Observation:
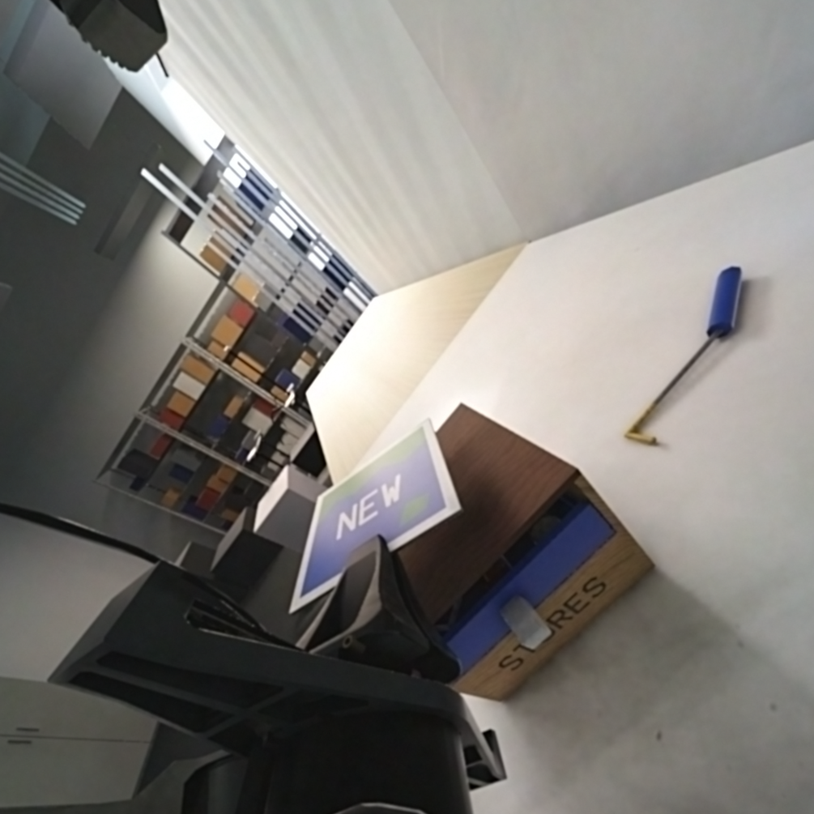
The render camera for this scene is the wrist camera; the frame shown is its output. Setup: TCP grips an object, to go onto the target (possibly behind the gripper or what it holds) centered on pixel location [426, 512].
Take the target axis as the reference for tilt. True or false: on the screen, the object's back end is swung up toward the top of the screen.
True
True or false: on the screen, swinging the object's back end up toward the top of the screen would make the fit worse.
True
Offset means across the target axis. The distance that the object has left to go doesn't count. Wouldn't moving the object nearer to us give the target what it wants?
No
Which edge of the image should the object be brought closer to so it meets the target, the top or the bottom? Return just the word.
top
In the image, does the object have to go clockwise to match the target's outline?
No.
